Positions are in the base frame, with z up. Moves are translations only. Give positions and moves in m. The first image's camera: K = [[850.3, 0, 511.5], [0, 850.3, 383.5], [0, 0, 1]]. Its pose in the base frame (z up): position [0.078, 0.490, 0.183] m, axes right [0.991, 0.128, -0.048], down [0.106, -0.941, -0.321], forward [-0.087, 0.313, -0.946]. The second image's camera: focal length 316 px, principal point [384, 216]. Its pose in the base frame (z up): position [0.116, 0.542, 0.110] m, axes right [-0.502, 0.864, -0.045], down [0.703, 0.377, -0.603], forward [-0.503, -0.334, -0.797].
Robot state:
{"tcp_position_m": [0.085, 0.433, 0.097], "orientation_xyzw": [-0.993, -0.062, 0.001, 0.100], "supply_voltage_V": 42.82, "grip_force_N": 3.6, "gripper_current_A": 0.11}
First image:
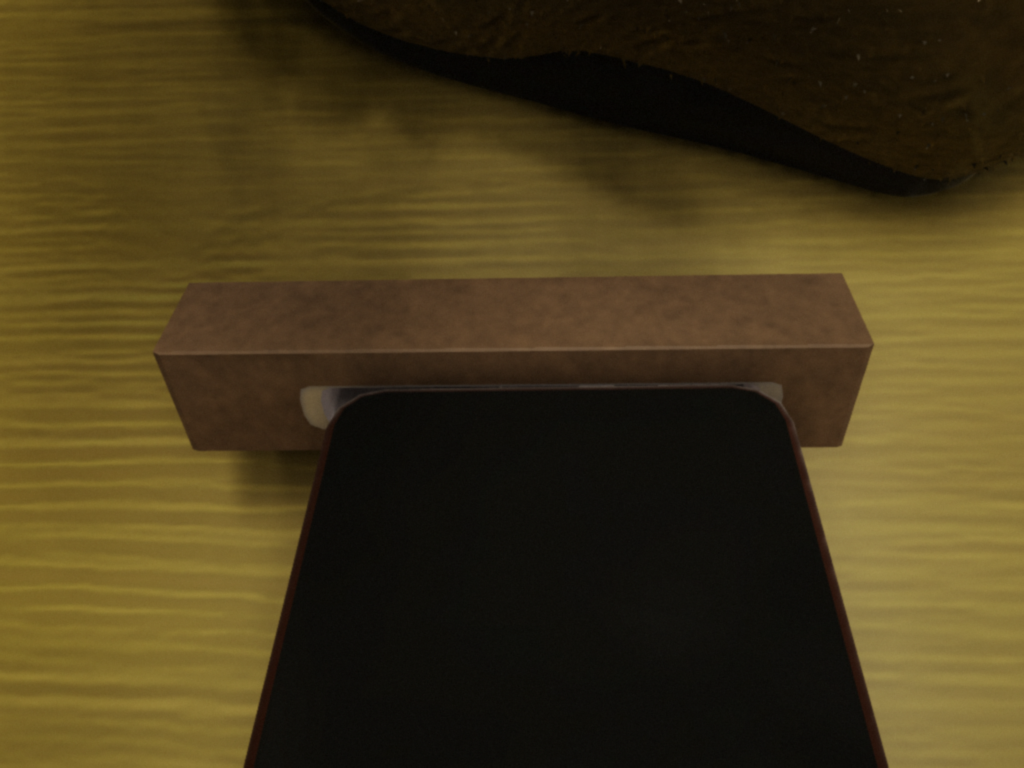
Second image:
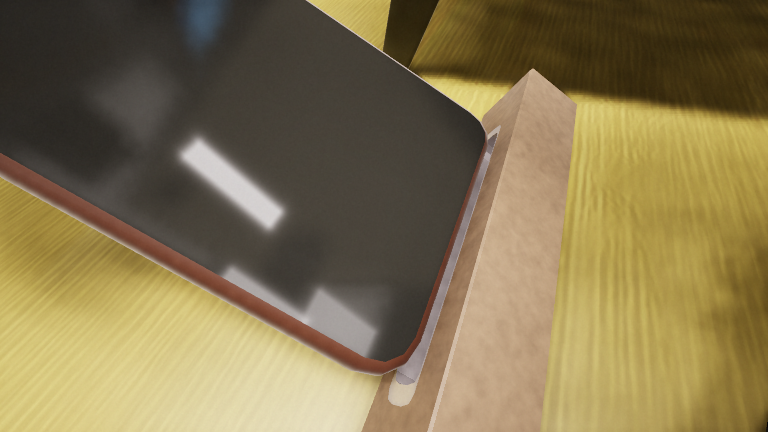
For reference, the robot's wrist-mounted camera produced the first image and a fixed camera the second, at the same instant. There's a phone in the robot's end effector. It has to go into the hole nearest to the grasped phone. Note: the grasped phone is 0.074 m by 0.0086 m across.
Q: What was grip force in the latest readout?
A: 3.6 N

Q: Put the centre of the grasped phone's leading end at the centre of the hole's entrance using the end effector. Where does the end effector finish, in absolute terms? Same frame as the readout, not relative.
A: [0.082, 0.433, 0.093]
